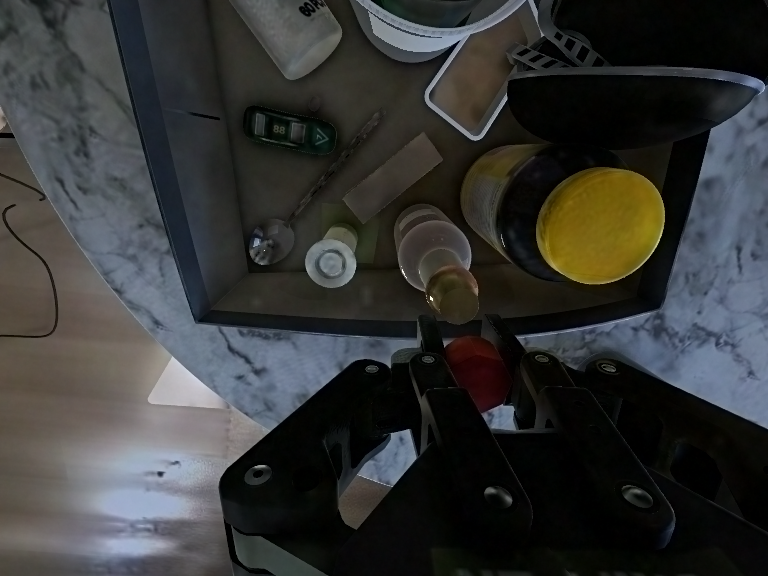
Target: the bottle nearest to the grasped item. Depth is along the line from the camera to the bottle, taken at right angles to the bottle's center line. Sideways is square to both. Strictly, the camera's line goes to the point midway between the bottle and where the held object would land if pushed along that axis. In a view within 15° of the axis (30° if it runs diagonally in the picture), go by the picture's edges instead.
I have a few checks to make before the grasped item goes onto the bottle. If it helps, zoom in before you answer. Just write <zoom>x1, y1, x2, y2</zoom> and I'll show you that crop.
<zoom>400, 260, 540, 400</zoom>
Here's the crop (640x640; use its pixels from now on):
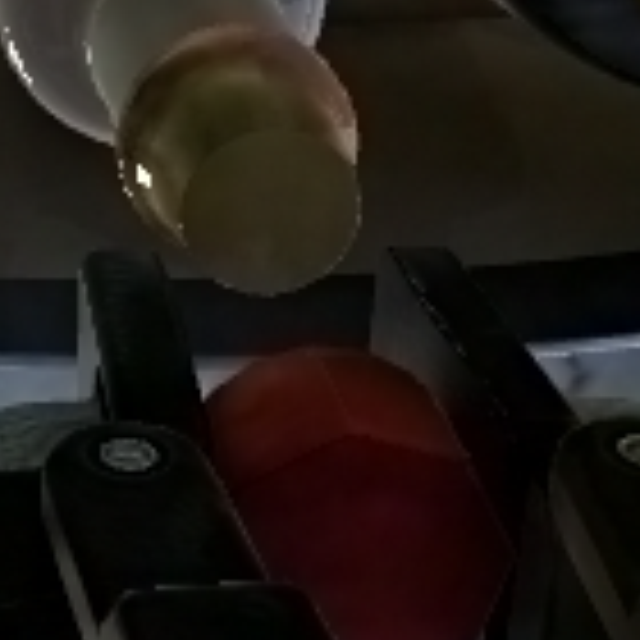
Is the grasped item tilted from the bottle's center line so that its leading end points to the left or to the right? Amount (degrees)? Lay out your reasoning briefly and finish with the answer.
Leading end at x=314, y=474
10 mm back along its center line: x=342, y=539
If it were straight, that would be at x=342, y=541
The difference has a component of 1.1 px to the right
At about 12.95 px/mm, that's 1.1 / 12.95 = 0.1 mm
Its tail end leans asin(0.1 / 10) = 1° that way, so its leading end points to the left
=> left, 1°
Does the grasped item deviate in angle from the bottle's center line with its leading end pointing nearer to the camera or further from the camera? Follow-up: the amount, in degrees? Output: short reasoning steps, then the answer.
Leading end at x=314, y=474
10 mm back along its center line: x=342, y=539
If it were straight, that would be at x=342, y=541
The difference has a component of 1.2 px nearer to the camera
At about 11.0 px/mm, that's 1.2 / 11.0 = 0.1 mm
Its tail end leans asin(0.1 / 10) = 1° that way, so its leading end points further from the camera
=> further, 1°
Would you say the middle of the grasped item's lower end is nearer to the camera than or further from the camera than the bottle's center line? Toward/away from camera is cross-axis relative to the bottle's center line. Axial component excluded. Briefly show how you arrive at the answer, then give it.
Leading end at x=314, y=474, bottle at x=270, y=212
Gap along the axis ≈ 34.4 mm
Pushed straight on, it lands at x=241, y=297
Its miss has a component of 66.4 px further from the camera
Scale that way ≈ 9.0 px/mm
Offset = 66.4 / 9.0 = 7.4 mm
=> further
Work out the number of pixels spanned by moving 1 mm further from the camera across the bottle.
9.1
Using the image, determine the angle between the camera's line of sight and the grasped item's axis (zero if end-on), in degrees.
32°
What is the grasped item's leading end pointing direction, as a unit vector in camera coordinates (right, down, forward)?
[-0.01, -0.32, 0.95]
